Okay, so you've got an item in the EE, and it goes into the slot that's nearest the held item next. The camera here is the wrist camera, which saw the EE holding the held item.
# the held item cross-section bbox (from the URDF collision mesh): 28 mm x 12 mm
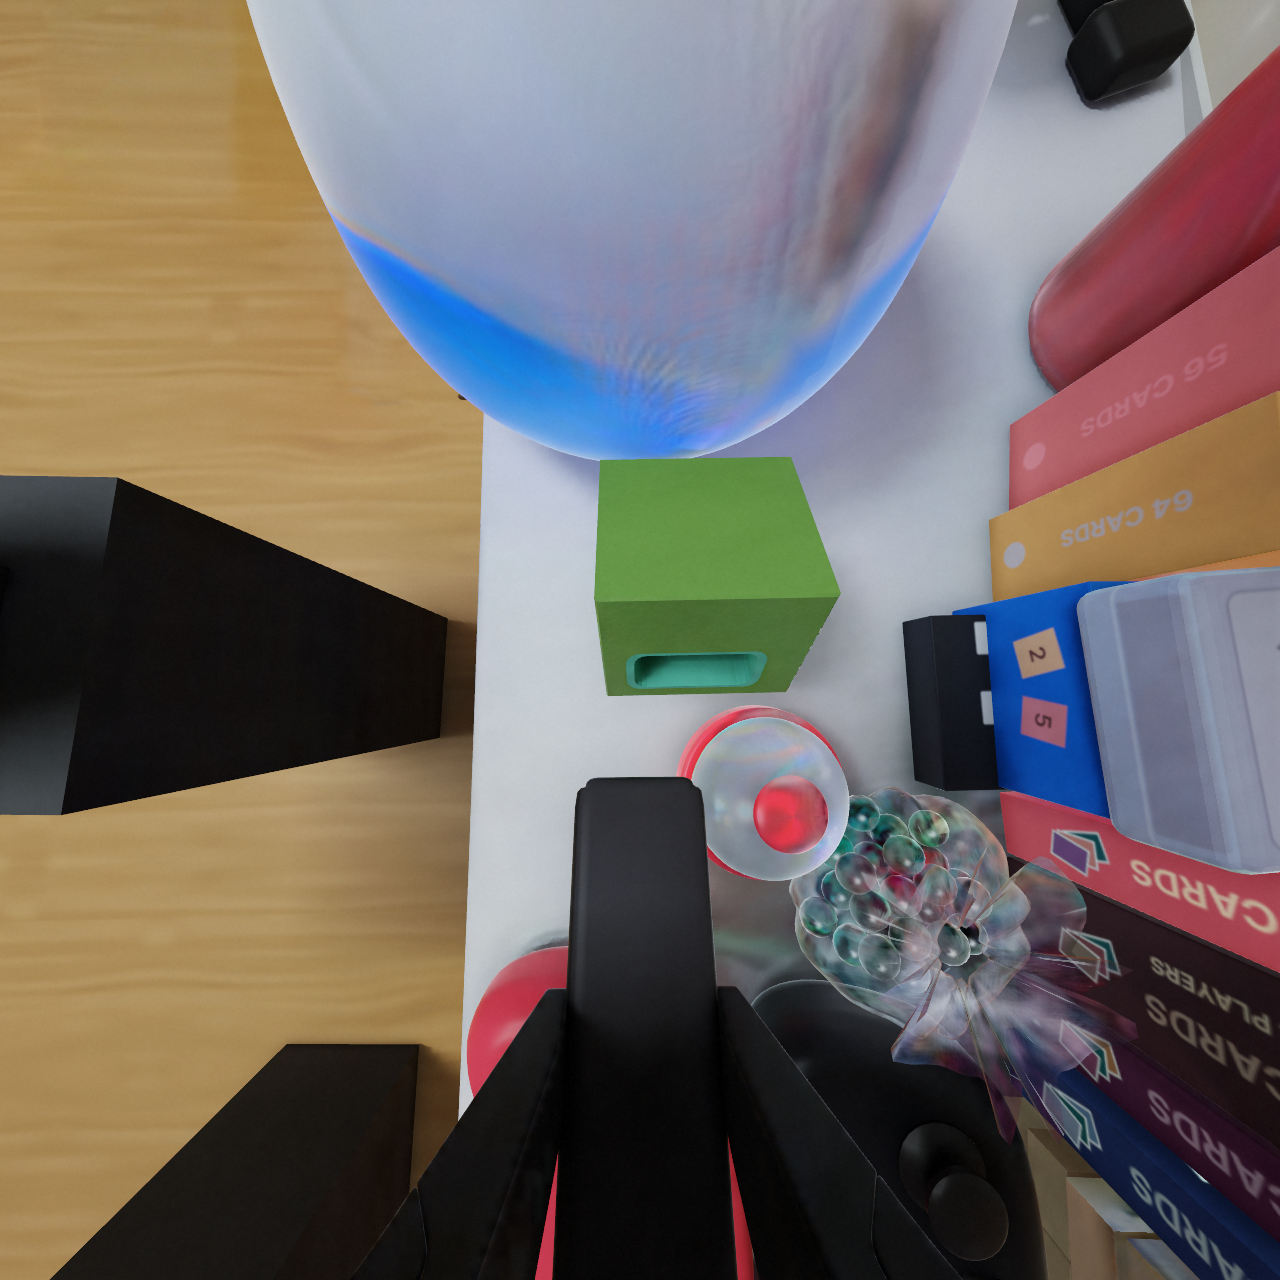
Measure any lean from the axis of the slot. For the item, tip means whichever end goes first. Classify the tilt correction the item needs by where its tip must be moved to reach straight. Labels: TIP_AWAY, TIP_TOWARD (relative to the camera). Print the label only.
TIP_AWAY
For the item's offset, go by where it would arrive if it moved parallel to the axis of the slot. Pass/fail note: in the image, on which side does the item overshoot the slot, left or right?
Left
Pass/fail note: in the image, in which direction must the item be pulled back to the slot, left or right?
Right
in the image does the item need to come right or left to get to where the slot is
right
